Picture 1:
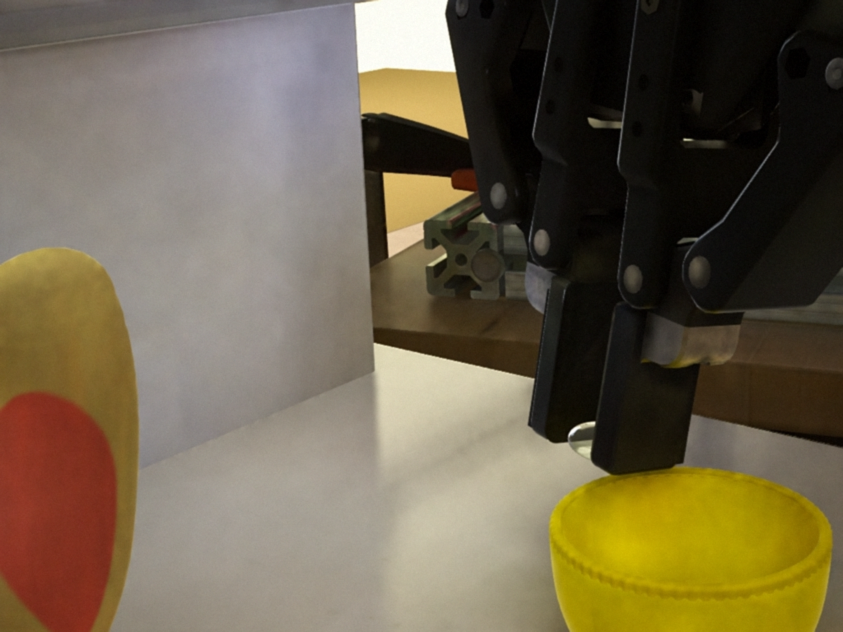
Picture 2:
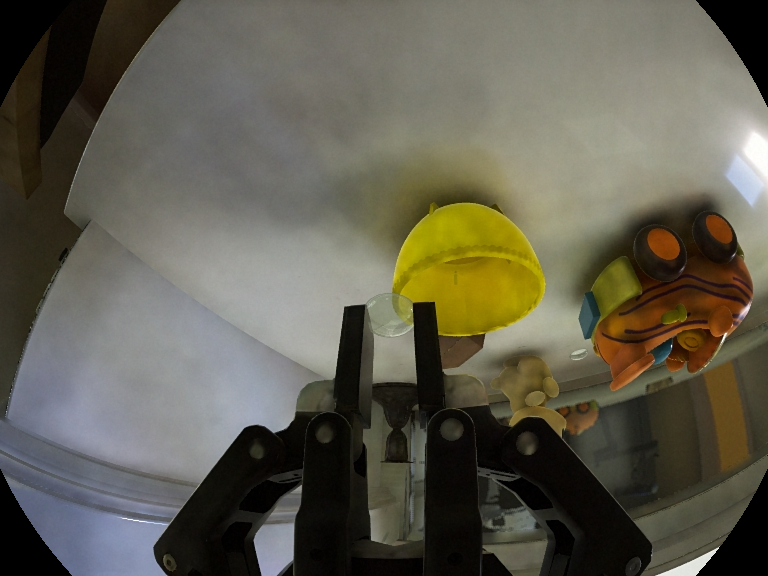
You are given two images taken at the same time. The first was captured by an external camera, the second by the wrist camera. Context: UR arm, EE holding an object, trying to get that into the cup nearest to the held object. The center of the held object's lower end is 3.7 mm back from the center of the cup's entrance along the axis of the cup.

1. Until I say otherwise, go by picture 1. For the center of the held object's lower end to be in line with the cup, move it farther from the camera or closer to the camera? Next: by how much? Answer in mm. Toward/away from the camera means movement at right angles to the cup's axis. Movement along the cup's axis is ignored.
Closer, 23.9 mm

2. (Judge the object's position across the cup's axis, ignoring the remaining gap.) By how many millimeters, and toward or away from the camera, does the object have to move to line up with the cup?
23.9 mm toward the camera.

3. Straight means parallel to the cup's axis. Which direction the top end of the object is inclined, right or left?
It is inclined to the right.

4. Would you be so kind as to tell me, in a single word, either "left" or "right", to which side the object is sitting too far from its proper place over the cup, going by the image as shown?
left

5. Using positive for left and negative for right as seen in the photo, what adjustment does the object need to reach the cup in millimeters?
-17.2 mm

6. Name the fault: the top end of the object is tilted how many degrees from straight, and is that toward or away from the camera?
8 degrees away from the camera

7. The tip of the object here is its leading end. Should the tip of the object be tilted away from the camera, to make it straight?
Yes
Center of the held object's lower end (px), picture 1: (608, 457)
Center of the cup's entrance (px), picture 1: (688, 521)
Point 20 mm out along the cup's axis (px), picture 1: (689, 432)
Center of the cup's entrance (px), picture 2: (470, 303)
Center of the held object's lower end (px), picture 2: (390, 311)
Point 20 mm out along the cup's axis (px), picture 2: (475, 354)
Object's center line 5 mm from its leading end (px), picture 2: (389, 321)
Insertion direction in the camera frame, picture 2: [0.05, -0.83, 0.56]
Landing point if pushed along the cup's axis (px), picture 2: (390, 302)
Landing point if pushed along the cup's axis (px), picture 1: (608, 472)
